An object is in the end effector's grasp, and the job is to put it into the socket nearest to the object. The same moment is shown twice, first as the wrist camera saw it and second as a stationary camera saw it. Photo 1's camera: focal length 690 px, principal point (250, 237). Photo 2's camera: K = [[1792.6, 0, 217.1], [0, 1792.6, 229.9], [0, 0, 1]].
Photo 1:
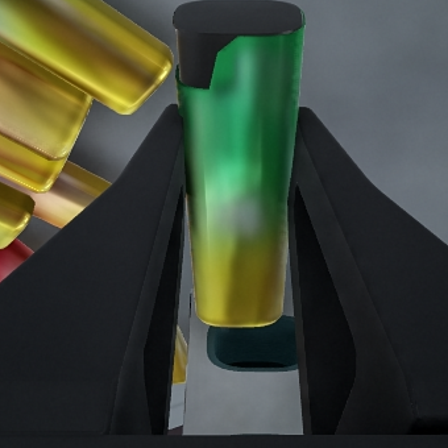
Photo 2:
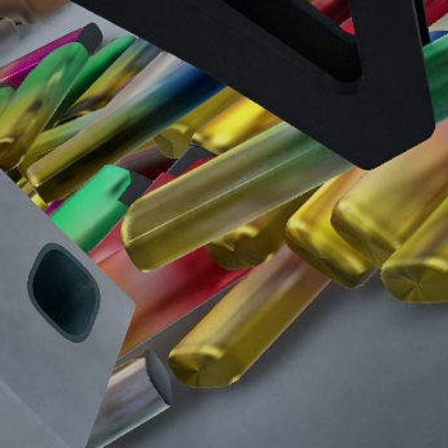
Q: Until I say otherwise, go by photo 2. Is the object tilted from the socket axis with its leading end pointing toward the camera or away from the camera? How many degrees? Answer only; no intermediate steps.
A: Toward, 4 degrees
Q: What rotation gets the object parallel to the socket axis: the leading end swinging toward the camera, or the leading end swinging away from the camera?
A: Away
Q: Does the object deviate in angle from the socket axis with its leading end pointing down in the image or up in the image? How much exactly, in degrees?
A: Up, 12 degrees
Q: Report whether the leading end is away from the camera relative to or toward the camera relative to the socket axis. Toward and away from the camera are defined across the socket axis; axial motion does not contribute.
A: Away
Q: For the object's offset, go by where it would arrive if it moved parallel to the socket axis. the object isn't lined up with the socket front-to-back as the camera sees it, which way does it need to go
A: forward, toward the camera
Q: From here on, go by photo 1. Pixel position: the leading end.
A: (239, 312)
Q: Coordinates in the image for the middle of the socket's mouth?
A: (260, 342)
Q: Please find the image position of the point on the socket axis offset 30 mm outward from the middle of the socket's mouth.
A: (265, 296)
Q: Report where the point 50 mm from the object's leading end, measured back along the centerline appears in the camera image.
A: (238, 160)
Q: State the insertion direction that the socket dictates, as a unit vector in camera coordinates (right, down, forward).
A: [-0.03, 0.48, 0.88]
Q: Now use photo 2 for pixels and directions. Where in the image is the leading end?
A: (135, 240)
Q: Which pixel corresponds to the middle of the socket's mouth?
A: (64, 291)
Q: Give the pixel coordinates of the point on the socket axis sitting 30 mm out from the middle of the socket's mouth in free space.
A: (182, 191)
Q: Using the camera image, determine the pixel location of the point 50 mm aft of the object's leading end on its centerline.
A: (374, 114)
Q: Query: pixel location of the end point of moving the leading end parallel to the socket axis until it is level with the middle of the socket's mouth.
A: (79, 287)
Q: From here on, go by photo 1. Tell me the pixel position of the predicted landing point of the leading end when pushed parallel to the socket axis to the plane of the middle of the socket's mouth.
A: (238, 333)
